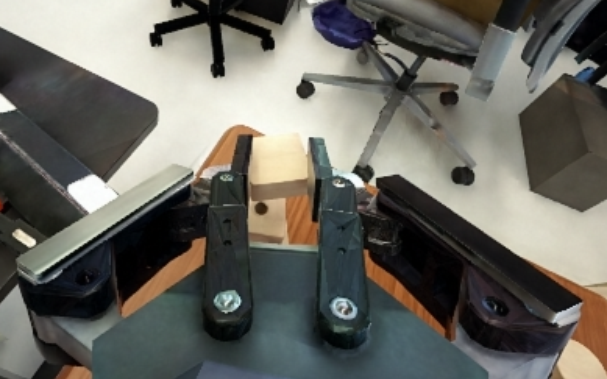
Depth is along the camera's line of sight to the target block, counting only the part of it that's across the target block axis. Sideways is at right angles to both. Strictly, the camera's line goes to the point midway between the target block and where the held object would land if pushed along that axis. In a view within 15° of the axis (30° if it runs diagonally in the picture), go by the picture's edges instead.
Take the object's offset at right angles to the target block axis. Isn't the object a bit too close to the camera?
No
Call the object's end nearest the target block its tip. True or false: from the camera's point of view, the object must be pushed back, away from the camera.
False
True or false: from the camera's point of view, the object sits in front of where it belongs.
False
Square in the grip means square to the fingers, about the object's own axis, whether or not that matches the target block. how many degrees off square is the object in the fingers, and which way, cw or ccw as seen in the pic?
12° ccw
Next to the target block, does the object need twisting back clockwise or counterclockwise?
clockwise
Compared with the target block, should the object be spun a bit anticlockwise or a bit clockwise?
clockwise
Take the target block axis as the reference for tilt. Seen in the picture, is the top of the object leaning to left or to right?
left
